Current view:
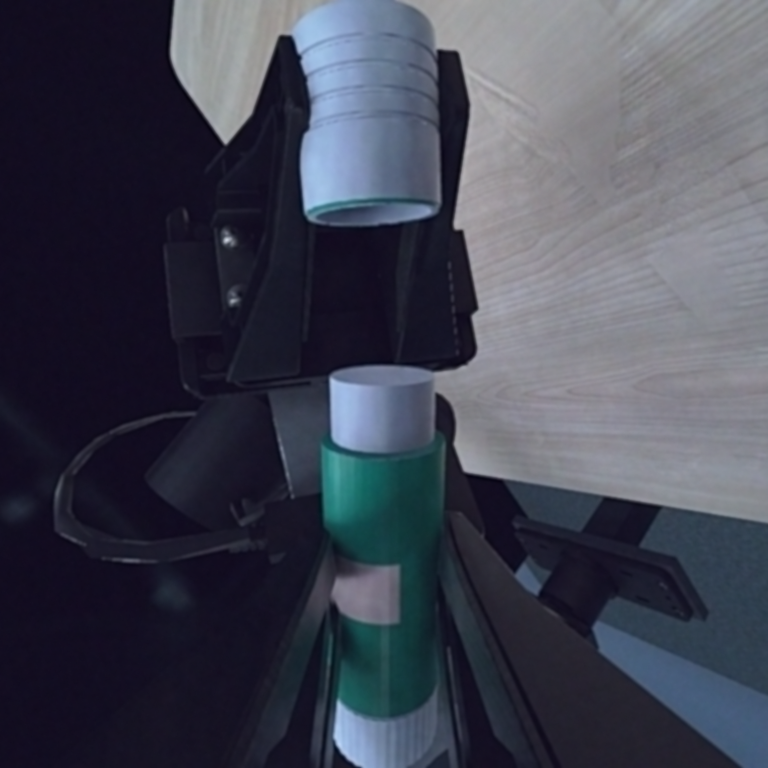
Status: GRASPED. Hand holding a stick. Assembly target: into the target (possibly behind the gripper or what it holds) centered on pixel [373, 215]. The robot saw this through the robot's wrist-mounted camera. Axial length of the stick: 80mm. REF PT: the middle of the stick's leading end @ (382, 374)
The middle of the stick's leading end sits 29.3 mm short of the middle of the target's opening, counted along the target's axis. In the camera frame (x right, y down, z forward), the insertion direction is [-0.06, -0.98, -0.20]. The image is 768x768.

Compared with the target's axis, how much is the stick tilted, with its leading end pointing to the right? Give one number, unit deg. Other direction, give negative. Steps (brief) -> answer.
Leading end at (382, 374)
50 mm back along its center line: (383, 605)
If it were straight, that would be at (396, 606)
The difference has a component of 12.8 px to the left
At about 4.71 px/mm, that's 12.8 / 4.71 = 2.7 mm
Its tail end leans asin(2.7 / 50) = 3° that way, so its leading end points to the right
So: +3

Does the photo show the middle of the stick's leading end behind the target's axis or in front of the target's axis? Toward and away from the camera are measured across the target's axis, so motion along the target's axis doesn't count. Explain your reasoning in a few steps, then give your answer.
Leading end at (382, 374), target at (373, 215)
Gap along the axis ≈ 29.3 mm
Pushed straight in, it lands at (373, 212)
Its miss has a component of 3.1 px toward the viewer
Scale that way ≈ 0.9 px/mm
Offset = 3.1 / 0.9 = 3.4 mm
So: in front

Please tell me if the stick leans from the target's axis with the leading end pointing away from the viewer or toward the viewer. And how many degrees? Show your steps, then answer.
If it were straight, the stick would be seen about 100° from end-on
It's seen about 101° from end-on
Its tail end leans 101 - 100 = 1° away from the viewer, so its leading end points toward the viewer
So: 1° toward

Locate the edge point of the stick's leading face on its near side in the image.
(383, 386)

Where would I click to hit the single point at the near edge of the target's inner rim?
(372, 204)

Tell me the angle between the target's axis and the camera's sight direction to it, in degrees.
81

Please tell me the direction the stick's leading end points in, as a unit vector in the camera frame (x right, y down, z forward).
[0.00, -0.98, -0.21]

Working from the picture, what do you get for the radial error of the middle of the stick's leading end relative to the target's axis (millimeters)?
3.4
